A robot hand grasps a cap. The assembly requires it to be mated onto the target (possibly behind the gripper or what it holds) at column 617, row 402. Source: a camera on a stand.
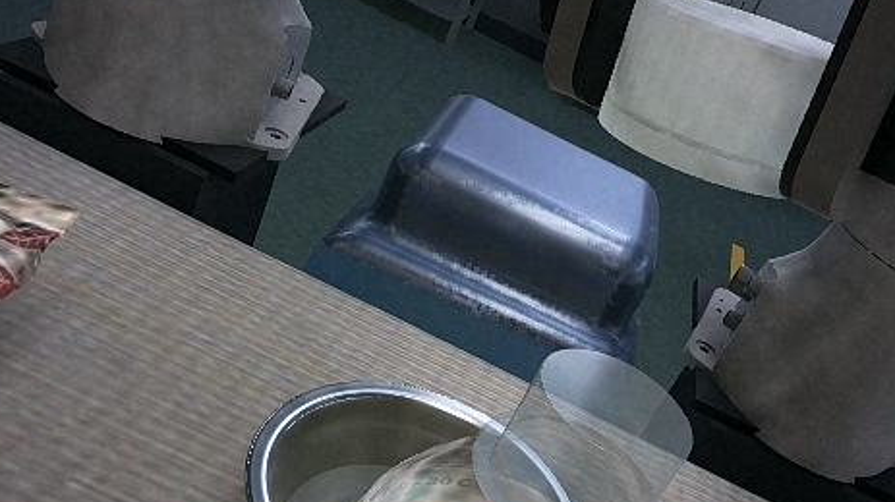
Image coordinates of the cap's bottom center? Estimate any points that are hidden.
(710, 151)
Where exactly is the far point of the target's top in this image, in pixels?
(636, 367)
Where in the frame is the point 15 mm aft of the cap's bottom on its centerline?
(753, 36)
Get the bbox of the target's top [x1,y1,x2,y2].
[539, 347, 694, 465]
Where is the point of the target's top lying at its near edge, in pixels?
(595, 444)
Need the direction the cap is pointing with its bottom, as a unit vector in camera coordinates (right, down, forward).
[-0.28, 0.85, 0.44]
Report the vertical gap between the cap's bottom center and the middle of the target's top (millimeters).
37.5 mm
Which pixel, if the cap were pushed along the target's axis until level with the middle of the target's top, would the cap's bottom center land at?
(584, 368)
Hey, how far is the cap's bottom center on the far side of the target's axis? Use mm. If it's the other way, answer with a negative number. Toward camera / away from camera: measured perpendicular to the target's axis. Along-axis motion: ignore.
3.6
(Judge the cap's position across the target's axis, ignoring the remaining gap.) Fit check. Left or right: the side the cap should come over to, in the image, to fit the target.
Right
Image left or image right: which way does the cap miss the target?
Image left
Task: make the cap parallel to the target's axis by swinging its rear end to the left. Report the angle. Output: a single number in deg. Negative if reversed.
-9
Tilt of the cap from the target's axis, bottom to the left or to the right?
Right
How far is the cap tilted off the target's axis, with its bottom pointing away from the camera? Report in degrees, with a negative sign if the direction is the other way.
0
